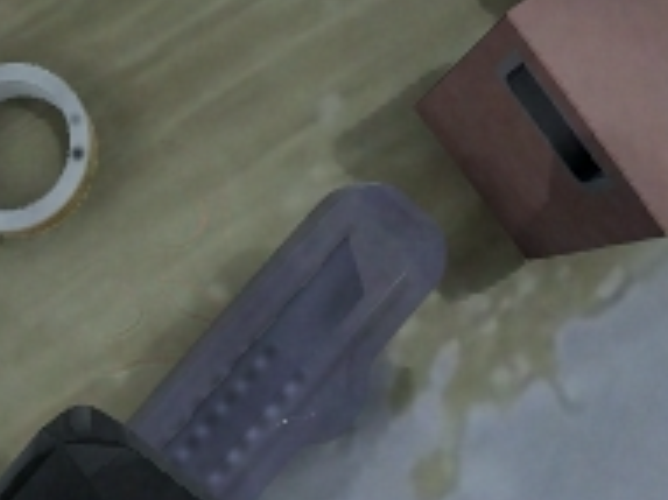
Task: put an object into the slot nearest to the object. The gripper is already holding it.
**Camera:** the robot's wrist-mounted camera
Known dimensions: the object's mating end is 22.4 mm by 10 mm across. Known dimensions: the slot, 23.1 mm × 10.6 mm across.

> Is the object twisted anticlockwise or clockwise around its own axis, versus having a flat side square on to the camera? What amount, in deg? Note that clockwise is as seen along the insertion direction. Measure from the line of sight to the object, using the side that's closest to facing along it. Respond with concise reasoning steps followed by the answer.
Across its leading end, its midline runs from (381, 176) to (438, 236)
Square to the camera, that would run from (377, 178) to (443, 235)
So it's rolled about 20° clockwise
=> clockwise, 20°

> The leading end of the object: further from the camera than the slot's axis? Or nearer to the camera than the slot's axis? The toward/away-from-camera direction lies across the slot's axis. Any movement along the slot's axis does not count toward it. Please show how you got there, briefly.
Leading end at (410, 207), slot at (552, 125)
Gap along the axis ≈ 26.3 mm
Pushed straight in, it lands at (526, 118)
Its miss has a component of 16.5 px further from the camera
Scale that way ≈ 2.32 px/mm
Offset = 16.5 / 2.32 = 7.1 mm
=> further

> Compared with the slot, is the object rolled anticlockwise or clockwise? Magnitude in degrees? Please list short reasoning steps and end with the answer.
Across its leading end, its midline runs from (381, 176) to (438, 236)
Matched to the slot, that would run from (378, 177) to (442, 236)
So it's rolled about 15° clockwise
=> clockwise, 15°

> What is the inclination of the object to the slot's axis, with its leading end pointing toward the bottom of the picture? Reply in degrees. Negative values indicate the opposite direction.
-11
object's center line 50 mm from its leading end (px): (211, 438)
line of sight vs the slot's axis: 66°
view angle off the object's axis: 76°
